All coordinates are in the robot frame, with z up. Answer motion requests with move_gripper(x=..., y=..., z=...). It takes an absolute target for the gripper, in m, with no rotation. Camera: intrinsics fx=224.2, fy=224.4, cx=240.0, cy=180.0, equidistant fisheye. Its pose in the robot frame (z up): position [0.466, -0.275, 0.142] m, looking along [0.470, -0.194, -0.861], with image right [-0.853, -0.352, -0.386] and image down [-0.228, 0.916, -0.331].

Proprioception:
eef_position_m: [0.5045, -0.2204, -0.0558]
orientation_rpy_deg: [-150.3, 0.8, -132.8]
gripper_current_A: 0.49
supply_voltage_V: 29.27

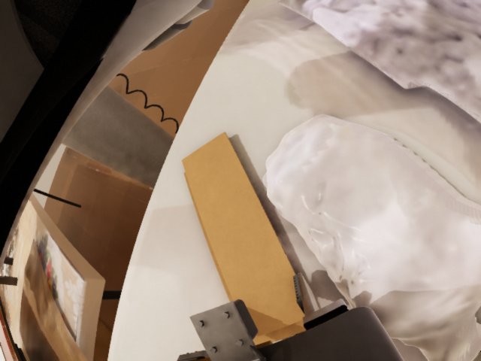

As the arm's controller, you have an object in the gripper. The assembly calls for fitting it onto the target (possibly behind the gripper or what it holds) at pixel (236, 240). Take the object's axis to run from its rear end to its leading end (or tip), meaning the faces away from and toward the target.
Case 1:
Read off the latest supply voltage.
29.27 V
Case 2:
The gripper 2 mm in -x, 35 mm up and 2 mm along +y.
move_gripper(x=0.5025, y=-0.2184, z=-0.0208)
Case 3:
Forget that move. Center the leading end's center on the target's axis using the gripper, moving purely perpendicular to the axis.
move_gripper(x=0.5007, y=-0.2076, z=-0.0558)
